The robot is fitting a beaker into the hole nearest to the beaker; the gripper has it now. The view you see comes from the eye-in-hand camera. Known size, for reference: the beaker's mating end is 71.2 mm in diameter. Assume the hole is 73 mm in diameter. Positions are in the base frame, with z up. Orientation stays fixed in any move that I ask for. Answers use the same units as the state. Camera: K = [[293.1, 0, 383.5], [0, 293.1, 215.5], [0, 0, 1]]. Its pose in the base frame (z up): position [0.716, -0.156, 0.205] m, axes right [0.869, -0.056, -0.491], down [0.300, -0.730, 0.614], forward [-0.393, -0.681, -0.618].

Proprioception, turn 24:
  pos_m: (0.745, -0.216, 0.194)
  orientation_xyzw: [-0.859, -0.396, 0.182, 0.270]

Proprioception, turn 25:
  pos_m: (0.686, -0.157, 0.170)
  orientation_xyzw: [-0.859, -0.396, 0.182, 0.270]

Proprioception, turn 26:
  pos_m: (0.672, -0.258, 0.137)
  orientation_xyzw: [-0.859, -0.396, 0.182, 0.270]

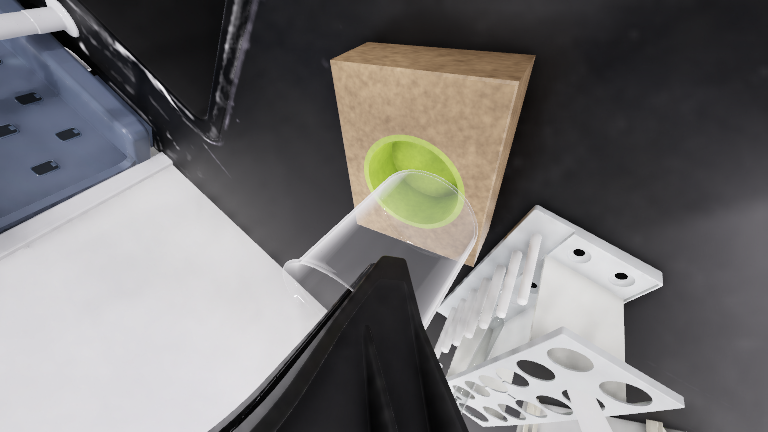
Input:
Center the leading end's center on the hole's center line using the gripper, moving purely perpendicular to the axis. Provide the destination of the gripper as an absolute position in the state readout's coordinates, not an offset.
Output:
(0.649, -0.258, 0.137)
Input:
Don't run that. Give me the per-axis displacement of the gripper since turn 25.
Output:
(-0.014, -0.101, -0.033)
